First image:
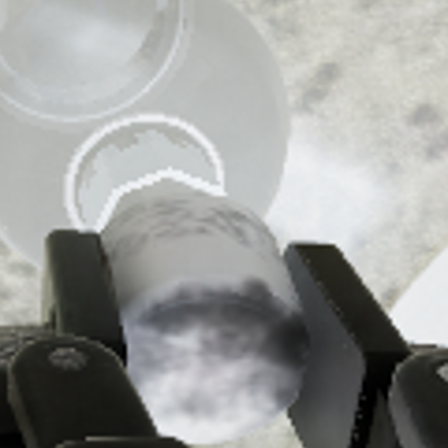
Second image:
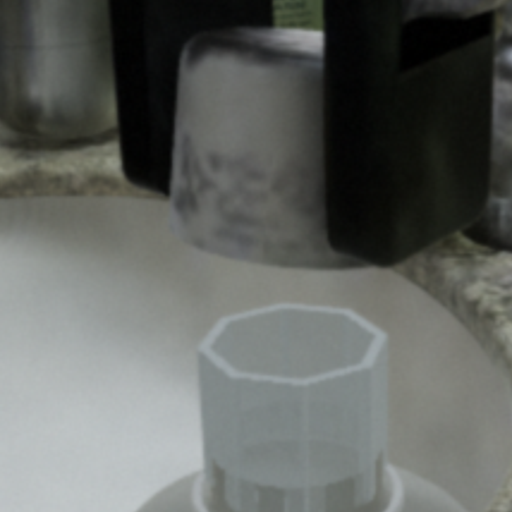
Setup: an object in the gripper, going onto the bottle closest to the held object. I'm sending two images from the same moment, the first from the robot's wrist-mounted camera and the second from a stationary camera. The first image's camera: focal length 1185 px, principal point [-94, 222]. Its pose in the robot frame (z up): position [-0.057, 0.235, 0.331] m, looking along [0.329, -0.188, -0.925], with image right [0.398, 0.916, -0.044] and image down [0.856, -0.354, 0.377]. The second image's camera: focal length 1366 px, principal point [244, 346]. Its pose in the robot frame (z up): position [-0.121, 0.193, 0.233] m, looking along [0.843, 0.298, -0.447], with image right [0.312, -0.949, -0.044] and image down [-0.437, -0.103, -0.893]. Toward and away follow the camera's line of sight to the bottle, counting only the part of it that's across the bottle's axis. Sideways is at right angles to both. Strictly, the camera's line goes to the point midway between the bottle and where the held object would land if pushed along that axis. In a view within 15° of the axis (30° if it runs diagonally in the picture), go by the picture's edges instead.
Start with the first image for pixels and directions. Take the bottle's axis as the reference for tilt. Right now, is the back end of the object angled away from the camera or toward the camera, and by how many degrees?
Away from the camera, 9 degrees
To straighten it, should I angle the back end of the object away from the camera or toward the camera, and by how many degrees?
Toward the camera, 9 degrees
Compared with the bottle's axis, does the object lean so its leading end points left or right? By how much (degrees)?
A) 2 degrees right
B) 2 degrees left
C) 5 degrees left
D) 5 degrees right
D
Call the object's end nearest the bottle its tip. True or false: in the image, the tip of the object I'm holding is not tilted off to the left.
True
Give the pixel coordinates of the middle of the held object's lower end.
[181, 275]
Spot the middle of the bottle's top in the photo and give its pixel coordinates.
[164, 237]
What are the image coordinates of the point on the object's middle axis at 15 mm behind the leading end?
[195, 338]
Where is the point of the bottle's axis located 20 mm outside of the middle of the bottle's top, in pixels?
[186, 292]
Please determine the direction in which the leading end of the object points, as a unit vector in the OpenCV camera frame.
[0.06, -0.53, 0.84]
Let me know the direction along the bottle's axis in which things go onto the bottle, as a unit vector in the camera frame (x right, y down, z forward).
[0.04, -0.38, 0.93]
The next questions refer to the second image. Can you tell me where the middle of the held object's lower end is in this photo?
[289, 233]
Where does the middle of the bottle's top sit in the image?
[293, 340]
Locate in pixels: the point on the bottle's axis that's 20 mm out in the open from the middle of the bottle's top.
[288, 185]
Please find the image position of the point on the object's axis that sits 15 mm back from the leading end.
[302, 106]
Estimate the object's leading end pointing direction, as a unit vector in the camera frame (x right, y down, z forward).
[-0.09, 0.94, 0.34]
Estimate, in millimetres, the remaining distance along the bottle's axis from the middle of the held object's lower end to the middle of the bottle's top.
13.9 mm
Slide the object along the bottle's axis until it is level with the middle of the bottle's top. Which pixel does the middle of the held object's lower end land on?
[292, 339]
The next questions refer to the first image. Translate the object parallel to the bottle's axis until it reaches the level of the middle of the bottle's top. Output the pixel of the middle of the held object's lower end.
[165, 239]
